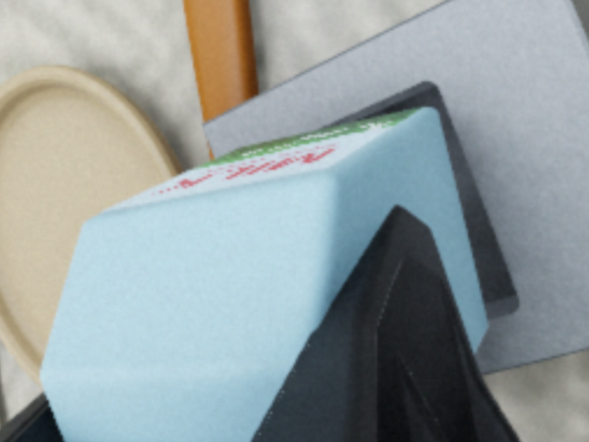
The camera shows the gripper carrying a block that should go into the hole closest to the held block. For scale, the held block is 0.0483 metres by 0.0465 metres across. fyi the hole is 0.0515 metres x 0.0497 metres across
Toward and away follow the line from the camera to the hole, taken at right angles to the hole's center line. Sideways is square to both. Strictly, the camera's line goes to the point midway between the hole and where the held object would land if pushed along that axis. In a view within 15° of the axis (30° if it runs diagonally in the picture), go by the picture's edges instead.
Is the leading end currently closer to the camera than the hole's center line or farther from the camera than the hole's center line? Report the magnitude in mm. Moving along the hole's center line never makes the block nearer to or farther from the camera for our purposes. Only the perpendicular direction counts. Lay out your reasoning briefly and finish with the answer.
Leading end at [361, 237], hole at [381, 229]
Gap along the axis ≈ 8.3 mm
Pushed straight in, it lands at [380, 228]
Its miss has a component of 0.8 px farther from the camera
Scale that way ≈ 3.92 px/mm
Offset = 0.8 / 3.92 = 0.2 mm
Answer: 0.2 mm farther
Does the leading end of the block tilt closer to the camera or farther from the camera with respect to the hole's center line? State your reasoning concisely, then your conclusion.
Leading end at [361, 237]
50 mm back along its center line: [253, 335]
If it were straight, that would be at [209, 307]
The difference has a component of 24.3 px closer to the camera
At about 4.57 px/mm, that's 24.3 / 4.57 = 5.3 mm
Its tail end leans asin(5.3 / 50) = 6° that way, so its leading end points farther from the camera
Answer: farther
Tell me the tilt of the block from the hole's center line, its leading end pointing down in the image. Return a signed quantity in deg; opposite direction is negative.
-8
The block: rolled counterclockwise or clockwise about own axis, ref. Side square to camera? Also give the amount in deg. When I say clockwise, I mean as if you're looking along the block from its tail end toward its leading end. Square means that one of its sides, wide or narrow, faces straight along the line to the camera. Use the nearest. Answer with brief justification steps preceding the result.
Across its leading end, its midline runs from [332, 127] to [388, 340]
Square to the camera, that would run from [284, 153] to [438, 320]
So it's rolled about 31° clockwise
Answer: 31° clockwise
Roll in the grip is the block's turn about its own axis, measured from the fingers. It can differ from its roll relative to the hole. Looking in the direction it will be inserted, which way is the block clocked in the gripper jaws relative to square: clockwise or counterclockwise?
Clockwise
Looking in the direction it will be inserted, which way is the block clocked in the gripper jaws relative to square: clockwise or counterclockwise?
Clockwise
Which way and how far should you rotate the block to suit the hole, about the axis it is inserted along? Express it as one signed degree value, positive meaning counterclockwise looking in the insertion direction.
+10°
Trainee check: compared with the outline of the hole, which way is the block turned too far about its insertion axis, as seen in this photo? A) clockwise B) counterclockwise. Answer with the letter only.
A
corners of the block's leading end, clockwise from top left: [237, 148], [438, 103], [491, 328], [295, 348]
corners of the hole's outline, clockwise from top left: [256, 157], [434, 76], [523, 310], [334, 359]
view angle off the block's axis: 27°
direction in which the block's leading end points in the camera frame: [0.38, -0.23, 0.89]
